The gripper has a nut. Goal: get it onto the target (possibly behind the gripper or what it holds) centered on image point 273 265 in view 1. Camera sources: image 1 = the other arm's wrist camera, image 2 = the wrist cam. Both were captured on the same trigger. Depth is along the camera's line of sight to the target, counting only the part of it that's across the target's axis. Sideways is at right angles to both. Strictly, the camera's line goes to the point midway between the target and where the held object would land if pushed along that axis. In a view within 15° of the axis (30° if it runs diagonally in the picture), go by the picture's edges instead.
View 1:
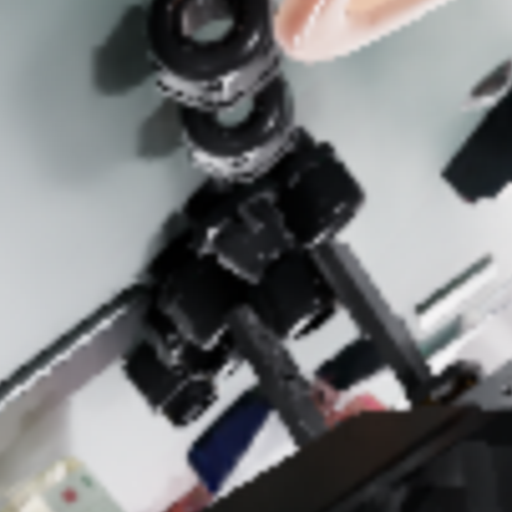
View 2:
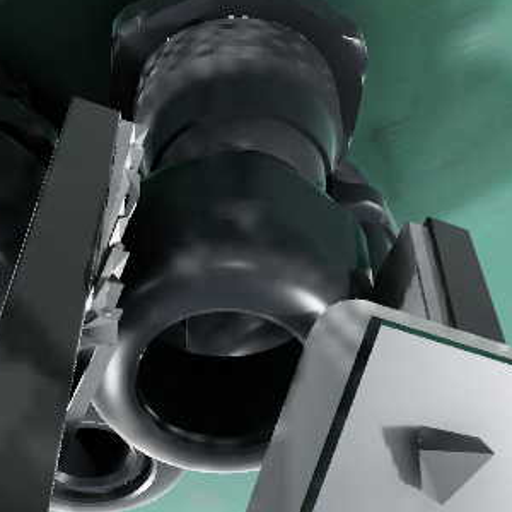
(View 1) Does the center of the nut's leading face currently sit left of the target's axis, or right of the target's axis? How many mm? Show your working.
Leading end at (285, 273), target at (273, 265)
Gap along the axis ≈ 5.2 mm
Pushed straight on, it lands at (278, 264)
Its miss has a component of 4.4 px right
Scale that way ≈ 2.32 px/mm
Offset = 4.4 / 2.32 = 1.9 mm
So: right, 1.9 mm
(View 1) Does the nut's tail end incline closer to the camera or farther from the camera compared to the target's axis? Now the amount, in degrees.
closer, 6°
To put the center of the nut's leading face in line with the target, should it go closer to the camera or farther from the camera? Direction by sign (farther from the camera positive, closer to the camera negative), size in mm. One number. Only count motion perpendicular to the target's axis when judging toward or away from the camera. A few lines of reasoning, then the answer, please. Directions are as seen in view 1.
View 1: leading end at (285, 273), target at (273, 265)
View 2: leading end at (225, 265), target at (242, 205)
Let g be the gap along the axis, d the offset away from view 1's camera, and s the offset to the right in view 1
s ≈ 1.9 mm
In view 1 it looks 6.4 mm out along the axis: 0.98 g + 0.18 d = 6.4
In view 2 it looks -3.0 mm across the axis (right is positive): -0.61 d + 0.79 s = -3.0
Solving: g = 5.2 mm, d = 7.4 mm
So: -7.4
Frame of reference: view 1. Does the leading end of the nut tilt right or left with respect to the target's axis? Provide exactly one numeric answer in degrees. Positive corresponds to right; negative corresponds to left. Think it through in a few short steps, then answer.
Leading end at (285, 273)
20 mm back along its center line: (308, 310)
If it were straight, that would be at (313, 307)
The difference has a component of 5.1 px left
At about 2.32 px/mm, that's 5.1 / 2.32 = 2.2 mm
Its tail end leans asin(2.2 / 20) = 6° that way, so its leading end points right
So: 6
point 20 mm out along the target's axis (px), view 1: (301, 299)
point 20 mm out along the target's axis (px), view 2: (248, 304)
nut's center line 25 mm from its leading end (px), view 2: (225, 377)
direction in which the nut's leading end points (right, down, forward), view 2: [-0.03, -0.58, 0.81]
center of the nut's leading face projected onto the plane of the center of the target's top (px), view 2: (224, 241)
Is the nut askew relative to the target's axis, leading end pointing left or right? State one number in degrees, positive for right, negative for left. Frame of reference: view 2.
1
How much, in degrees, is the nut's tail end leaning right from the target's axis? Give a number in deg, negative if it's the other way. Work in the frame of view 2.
-1
